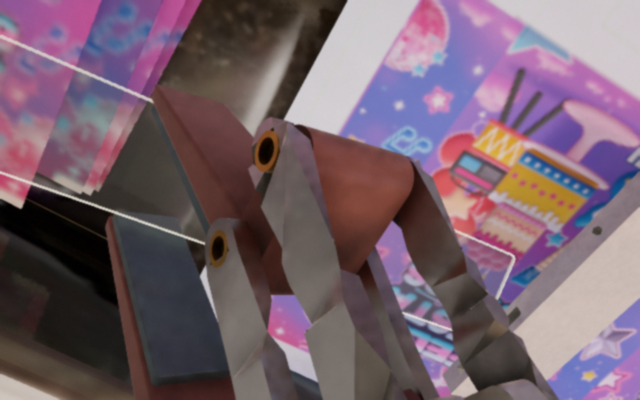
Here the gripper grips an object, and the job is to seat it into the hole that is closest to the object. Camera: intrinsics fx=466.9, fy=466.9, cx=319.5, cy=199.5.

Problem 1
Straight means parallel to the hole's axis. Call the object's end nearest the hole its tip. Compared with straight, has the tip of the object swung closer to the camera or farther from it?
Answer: closer

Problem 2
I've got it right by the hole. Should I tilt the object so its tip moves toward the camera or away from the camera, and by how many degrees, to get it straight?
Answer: Tip away from the camera, 7°

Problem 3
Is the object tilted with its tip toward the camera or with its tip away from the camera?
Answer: It's tilted 7° with its tip toward the camera.

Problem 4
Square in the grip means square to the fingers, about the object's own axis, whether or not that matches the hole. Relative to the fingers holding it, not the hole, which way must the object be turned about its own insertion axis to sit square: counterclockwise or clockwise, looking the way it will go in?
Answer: Clockwise

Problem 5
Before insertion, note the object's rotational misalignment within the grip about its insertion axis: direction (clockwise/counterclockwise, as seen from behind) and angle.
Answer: Counterclockwise, 23°

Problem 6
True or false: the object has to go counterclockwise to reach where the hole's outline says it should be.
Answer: False.

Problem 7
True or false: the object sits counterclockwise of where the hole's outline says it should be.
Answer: True.

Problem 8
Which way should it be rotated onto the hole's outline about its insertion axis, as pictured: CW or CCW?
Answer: CW

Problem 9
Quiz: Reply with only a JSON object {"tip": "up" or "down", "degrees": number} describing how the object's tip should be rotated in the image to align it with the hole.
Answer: {"tip": "up", "degrees": 3}

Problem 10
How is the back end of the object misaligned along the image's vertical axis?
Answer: Tilted up

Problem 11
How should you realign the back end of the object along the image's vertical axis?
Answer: Tilt it down

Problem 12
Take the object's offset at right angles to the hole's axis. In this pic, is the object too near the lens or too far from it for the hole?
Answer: Too near

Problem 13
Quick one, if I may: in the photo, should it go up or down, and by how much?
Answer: Down, 16.8 mm
